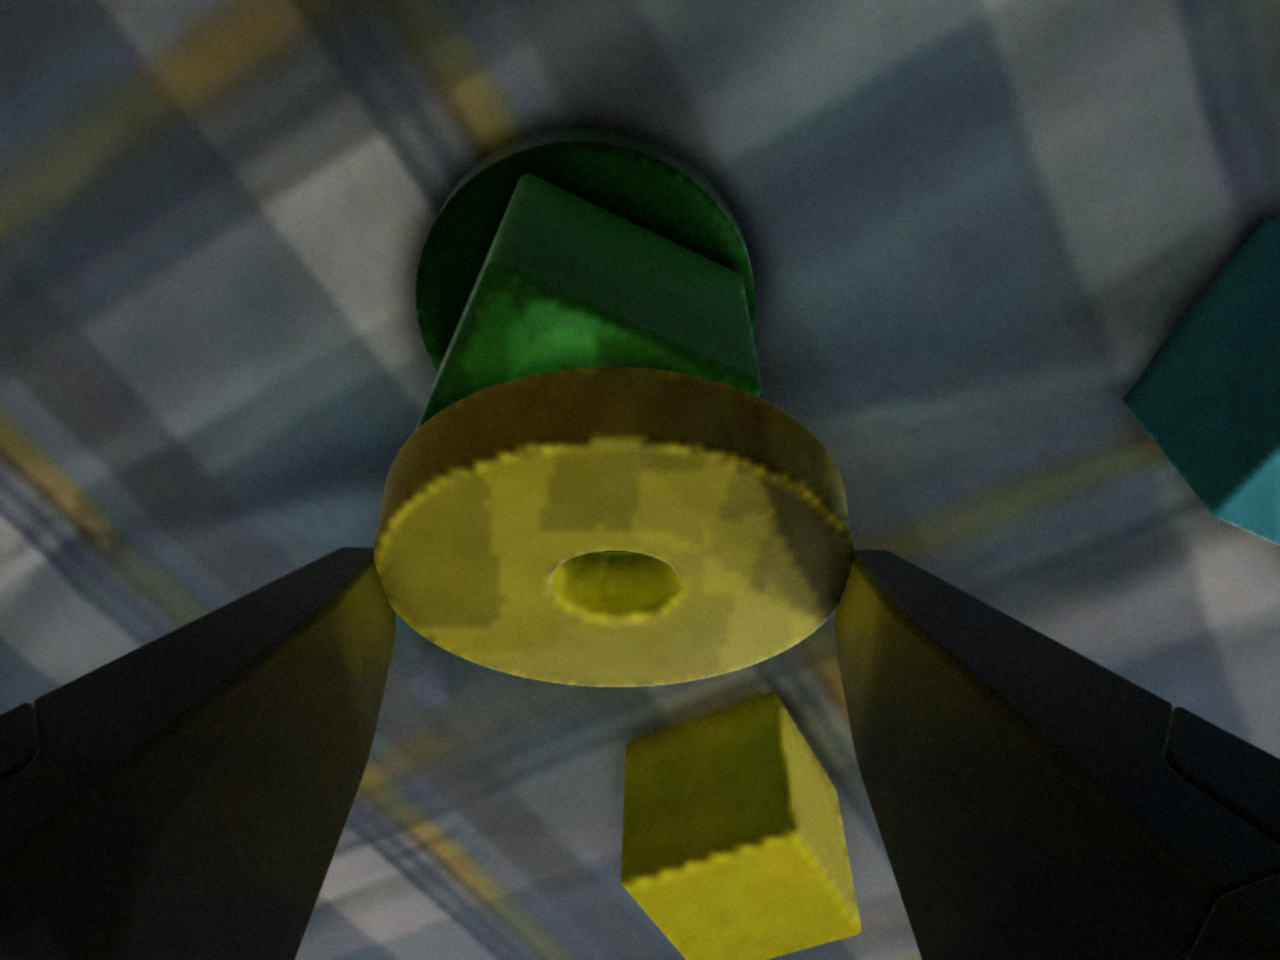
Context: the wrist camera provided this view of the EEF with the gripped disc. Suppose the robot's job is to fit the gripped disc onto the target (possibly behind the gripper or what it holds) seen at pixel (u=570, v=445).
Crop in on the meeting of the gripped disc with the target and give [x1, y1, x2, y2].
[250, 60, 1020, 830]
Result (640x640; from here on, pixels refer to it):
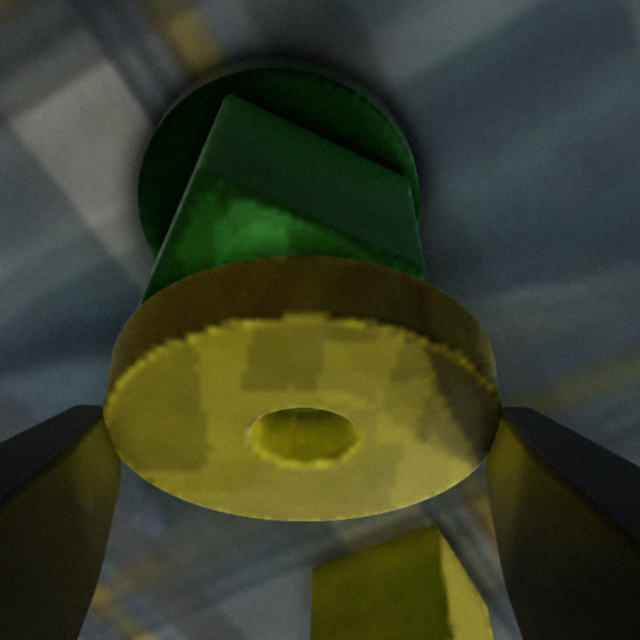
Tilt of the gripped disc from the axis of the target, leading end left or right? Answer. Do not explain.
left
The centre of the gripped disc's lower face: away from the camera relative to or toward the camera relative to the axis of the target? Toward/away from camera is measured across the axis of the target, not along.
away
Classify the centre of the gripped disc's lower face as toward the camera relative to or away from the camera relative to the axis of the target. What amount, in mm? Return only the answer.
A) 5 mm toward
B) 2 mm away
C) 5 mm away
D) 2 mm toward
B
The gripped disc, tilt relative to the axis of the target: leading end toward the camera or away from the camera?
toward
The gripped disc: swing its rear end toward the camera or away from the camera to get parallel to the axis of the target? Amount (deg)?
20° toward
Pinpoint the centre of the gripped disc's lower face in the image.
(303, 380)
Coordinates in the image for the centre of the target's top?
(266, 320)
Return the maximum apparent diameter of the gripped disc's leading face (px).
381
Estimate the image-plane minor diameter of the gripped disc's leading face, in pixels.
217
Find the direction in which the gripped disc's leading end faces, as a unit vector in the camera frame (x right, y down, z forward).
[-0.01, -0.81, 0.59]
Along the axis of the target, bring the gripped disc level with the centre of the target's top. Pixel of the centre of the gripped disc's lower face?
(306, 335)
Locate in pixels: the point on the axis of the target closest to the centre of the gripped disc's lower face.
(260, 365)
